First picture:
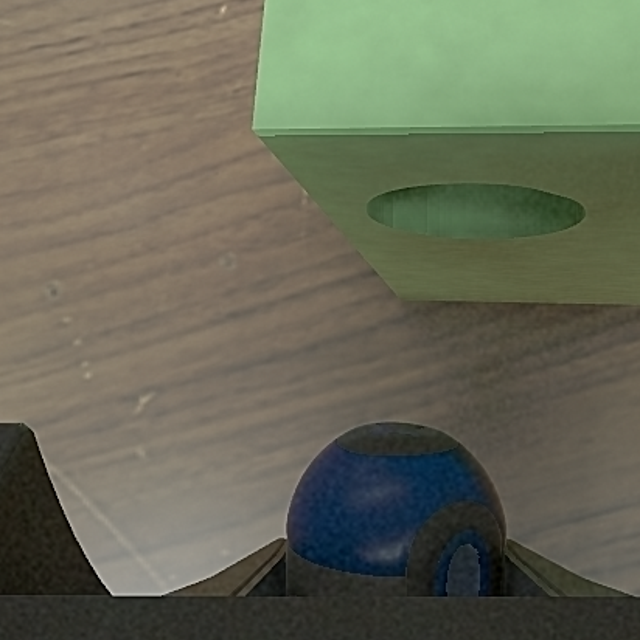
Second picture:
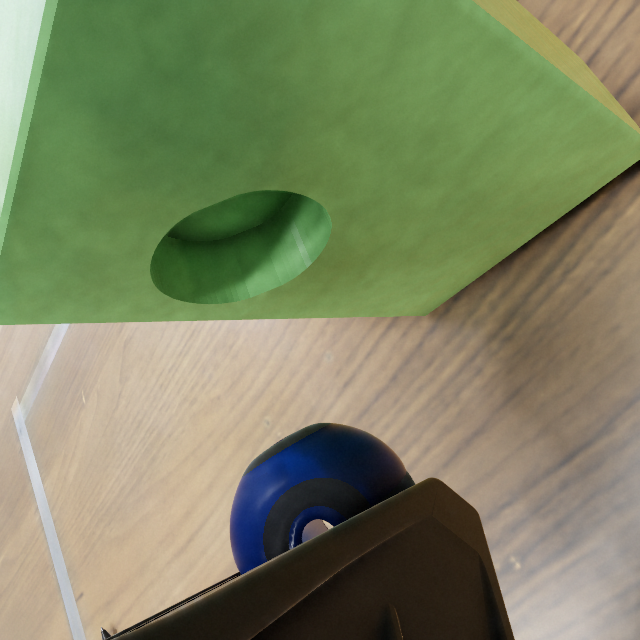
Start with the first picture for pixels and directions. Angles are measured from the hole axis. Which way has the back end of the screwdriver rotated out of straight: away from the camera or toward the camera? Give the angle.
Away from the camera, 14.2°
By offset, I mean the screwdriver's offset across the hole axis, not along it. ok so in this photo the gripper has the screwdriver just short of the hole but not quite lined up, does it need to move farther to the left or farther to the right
farther to the right
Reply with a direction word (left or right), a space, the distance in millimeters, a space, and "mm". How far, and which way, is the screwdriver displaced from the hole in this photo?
left 11.1 mm
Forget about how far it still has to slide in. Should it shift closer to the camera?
Yes
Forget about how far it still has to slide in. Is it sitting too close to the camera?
No
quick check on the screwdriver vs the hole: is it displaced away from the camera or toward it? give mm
away from the camera, 3.6 mm
